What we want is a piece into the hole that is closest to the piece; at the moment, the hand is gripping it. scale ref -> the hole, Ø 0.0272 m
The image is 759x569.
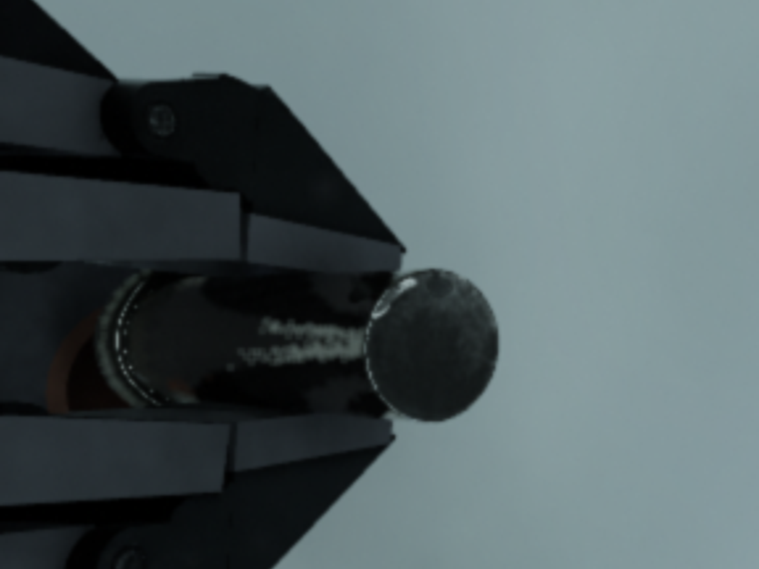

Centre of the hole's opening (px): (161, 385)
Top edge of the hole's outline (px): (172, 307)
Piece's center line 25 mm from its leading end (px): (268, 340)
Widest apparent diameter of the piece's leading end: 177 px
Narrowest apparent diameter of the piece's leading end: 157 px
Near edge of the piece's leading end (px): (90, 331)
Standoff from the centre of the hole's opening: 15.5 mm
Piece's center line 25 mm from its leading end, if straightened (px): (266, 340)
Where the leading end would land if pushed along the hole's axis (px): (140, 337)
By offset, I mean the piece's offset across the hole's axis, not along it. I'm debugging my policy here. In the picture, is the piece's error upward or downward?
Upward
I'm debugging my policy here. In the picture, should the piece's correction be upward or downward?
Downward
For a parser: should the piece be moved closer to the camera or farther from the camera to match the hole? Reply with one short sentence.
It should be moved farther from the camera.
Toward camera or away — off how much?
4.1 mm toward the camera.
